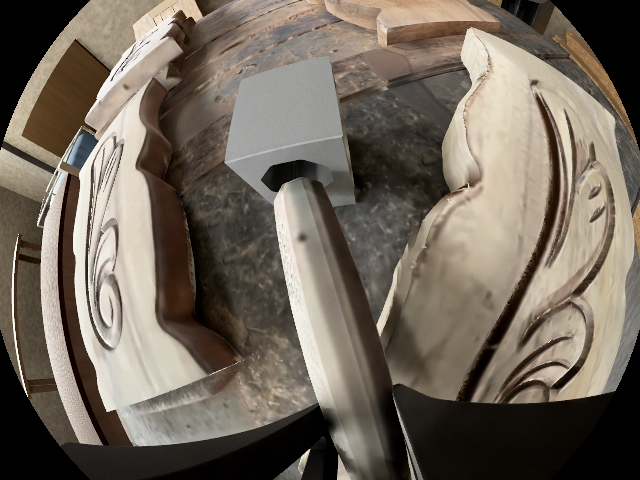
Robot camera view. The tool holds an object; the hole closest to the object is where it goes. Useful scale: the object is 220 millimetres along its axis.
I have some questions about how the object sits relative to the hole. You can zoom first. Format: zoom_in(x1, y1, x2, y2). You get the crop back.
zoom_in(190, 80, 470, 360)
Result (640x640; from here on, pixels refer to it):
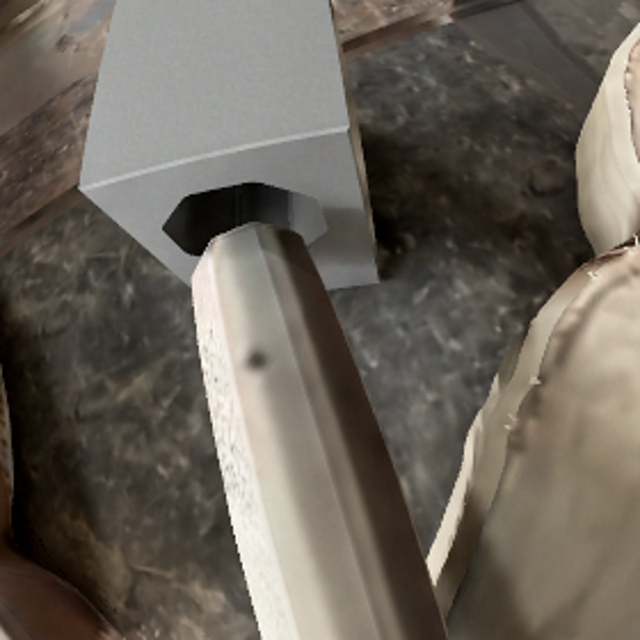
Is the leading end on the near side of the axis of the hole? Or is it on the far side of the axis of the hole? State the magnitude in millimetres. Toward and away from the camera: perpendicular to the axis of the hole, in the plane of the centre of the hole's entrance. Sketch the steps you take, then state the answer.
Leading end at (249, 256), hole at (245, 228)
Gap along the axis ≈ 5.2 mm
Pushed straight in, it lands at (248, 232)
Its miss has a component of 4.6 px to the far side
Scale that way ≈ 2.46 px/mm
Offset = 4.6 / 2.46 = 1.9 mm
So: 1.9 mm to the far side
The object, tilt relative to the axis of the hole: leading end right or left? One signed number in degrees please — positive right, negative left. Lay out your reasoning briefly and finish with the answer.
Leading end at (249, 256)
50 mm back along its center line: (321, 513)
If it were straight, that would be at (262, 527)
The difference has a component of 55.5 px right
At about 6.29 px/mm, that's 55.5 / 6.29 = 8.8 mm
Its back end leans asin(8.8 / 50) = 10° that way, so its leading end points left
So: -10
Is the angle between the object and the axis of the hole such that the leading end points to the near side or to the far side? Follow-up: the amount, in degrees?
15° to the far side
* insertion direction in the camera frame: [-0.06, -0.97, 0.23]
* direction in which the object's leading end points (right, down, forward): [-0.26, -0.85, 0.46]
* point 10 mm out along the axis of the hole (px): (247, 275)
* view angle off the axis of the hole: 61°
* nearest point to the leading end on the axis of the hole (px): (246, 252)
